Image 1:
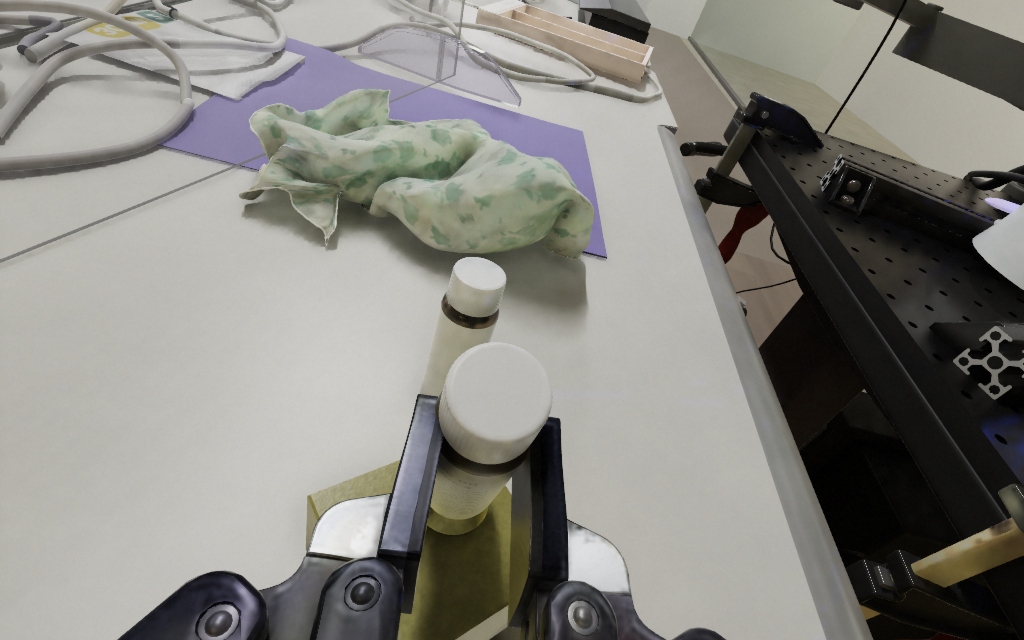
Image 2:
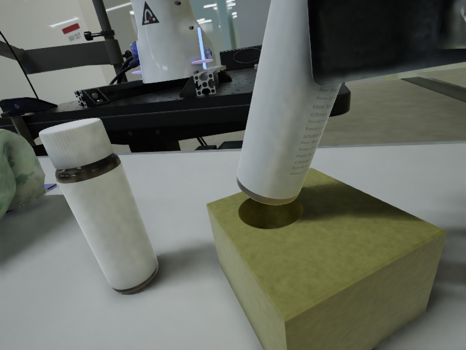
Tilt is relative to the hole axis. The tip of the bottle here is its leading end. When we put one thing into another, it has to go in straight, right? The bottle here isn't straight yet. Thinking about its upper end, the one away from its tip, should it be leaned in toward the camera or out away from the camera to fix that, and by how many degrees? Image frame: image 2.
Out away from the camera, 6 degrees.

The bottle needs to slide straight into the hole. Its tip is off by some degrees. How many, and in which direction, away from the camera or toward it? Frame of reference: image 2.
6 degrees, away from the camera.

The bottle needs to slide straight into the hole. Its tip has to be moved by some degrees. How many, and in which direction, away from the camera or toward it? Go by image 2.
6 degrees, toward the camera.

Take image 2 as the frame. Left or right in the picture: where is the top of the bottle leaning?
Right

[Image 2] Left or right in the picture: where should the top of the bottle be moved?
Left
